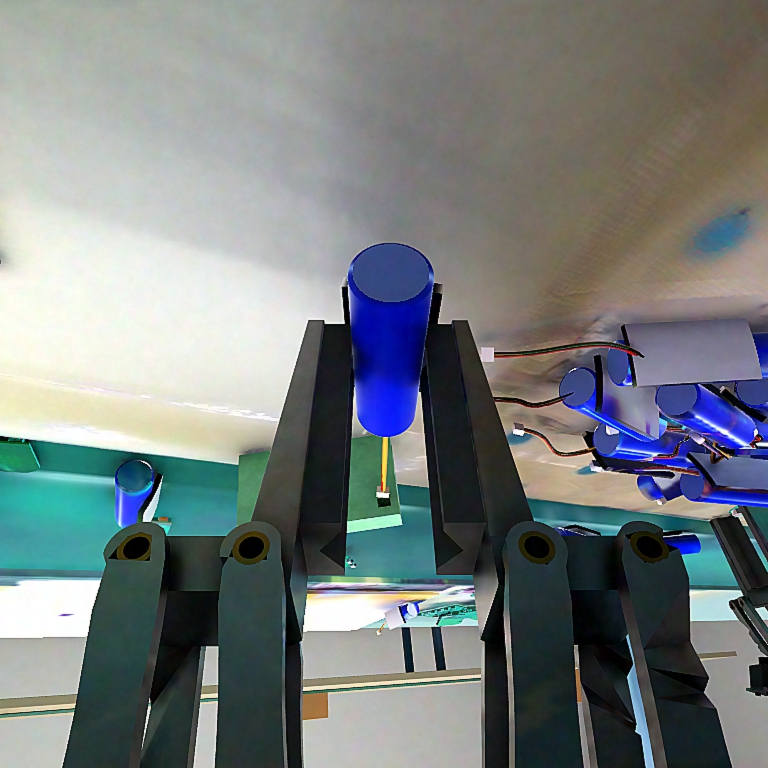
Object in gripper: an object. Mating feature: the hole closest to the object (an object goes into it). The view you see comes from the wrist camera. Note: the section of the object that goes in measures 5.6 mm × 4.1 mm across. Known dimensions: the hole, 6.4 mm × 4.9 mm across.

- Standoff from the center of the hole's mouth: 2.00 cm
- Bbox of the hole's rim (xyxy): [377, 496, 390, 507]
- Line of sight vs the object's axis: 19°
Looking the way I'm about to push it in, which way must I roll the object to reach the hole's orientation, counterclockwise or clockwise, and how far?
Counterclockwise, 10°.
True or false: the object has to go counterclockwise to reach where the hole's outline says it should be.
True.
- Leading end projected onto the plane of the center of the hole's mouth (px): (387, 507)
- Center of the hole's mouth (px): (383, 501)
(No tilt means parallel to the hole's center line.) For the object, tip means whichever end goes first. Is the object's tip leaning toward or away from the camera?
It's leaning away from the camera.
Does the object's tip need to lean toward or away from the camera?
It needs to lean toward the camera.
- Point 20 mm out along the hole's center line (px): (379, 487)
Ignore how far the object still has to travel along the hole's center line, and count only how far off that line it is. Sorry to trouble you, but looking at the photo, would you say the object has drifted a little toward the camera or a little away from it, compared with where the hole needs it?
toward
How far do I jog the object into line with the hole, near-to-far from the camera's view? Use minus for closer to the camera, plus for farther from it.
+3.4 mm
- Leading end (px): (382, 493)
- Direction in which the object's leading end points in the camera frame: [-0.01, 0.51, 0.86]
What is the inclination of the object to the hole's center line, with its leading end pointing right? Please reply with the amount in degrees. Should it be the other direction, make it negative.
-6
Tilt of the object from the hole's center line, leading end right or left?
Left
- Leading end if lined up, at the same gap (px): (379, 487)
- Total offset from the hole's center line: 0.34 cm
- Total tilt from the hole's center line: 6°
